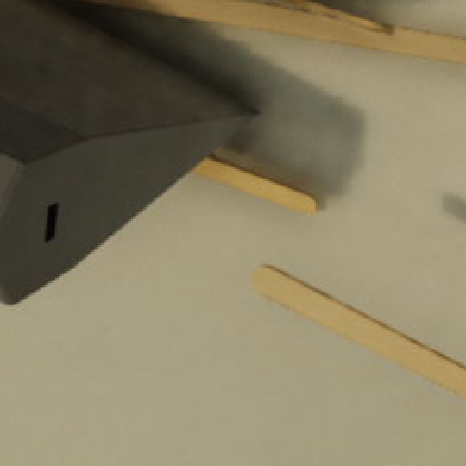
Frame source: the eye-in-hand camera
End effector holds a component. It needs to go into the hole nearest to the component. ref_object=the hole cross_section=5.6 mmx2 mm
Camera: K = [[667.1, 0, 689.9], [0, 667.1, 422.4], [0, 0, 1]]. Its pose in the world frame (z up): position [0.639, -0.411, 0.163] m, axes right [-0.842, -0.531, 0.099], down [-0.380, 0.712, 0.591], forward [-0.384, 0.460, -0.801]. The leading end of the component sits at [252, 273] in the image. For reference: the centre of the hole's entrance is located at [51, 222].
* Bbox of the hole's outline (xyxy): [44, 201, 58, 243]
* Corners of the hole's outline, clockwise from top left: [48, 206], [58, 201], [54, 237], [44, 243]
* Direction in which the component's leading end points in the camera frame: [-0.83, -0.46, -0.32]
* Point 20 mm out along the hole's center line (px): [218, 290]
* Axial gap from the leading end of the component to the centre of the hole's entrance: 22.1 mm
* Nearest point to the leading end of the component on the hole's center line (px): [234, 297]
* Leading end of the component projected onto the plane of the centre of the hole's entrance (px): [78, 199]
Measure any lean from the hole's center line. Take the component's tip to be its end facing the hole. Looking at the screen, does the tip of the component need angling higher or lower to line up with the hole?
Lower
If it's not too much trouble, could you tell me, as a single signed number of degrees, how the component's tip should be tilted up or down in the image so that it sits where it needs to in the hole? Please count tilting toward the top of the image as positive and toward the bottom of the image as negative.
-5°
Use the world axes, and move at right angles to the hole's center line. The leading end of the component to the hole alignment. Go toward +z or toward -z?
+z
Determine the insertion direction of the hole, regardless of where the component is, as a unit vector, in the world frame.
[1.00, 0.00, 0.00]
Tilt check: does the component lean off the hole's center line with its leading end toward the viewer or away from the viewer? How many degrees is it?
3 degrees away
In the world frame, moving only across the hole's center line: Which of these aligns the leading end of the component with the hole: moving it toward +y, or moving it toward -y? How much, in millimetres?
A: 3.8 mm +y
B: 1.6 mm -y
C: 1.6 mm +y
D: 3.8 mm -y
C
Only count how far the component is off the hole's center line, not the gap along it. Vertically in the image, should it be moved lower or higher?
Lower
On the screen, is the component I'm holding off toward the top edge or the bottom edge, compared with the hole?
top
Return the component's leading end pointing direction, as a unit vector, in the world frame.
[0.99, -0.04, -0.10]
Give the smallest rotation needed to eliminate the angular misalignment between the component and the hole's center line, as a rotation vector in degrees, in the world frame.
[0, -6, 2]
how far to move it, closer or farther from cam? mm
closer, 3.7 mm
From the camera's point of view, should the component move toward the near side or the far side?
Toward the near side.
